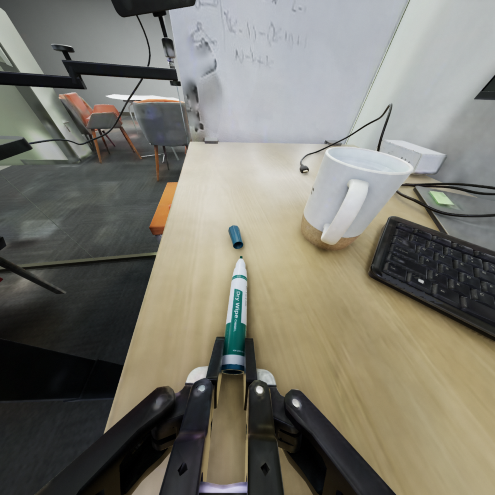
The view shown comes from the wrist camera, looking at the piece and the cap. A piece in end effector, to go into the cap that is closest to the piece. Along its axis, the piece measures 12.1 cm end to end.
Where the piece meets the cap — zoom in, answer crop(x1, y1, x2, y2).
crop(190, 210, 290, 310)
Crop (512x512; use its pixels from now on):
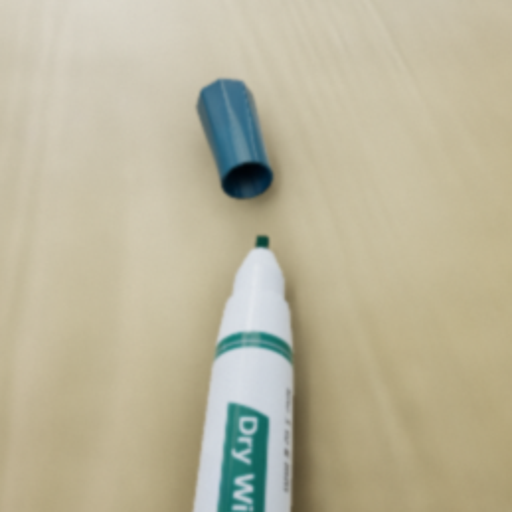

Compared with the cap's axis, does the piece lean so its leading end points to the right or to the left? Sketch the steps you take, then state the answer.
Leading end at (262, 237)
50 mm back along its center line: (250, 405)
If it were straight, that would be at (311, 409)
The difference has a component of 57.5 px to the left
At about 4.68 px/mm, that's 57.5 / 4.68 = 12.3 mm
Its rear end leans asin(12.3 / 50) = 14° that way, so its leading end points to the right
Answer: Right

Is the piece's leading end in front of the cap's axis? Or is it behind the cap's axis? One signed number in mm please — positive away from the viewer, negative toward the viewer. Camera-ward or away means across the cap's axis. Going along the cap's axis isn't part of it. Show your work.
Leading end at (262, 237), cap at (247, 180)
Gap along the axis ≈ 17.7 mm
Pushed straight in, it lands at (249, 189)
Its miss has a component of 9.2 px away from the viewer
Scale that way ≈ 2.51 px/mm
Offset = 9.2 / 2.51 = 3.7 mm
Answer: 3.7

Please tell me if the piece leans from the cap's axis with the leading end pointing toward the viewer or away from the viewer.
Away
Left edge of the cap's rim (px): (224, 187)
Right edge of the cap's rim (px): (270, 174)
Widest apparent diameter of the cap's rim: 48 px
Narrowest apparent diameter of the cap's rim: 33 px
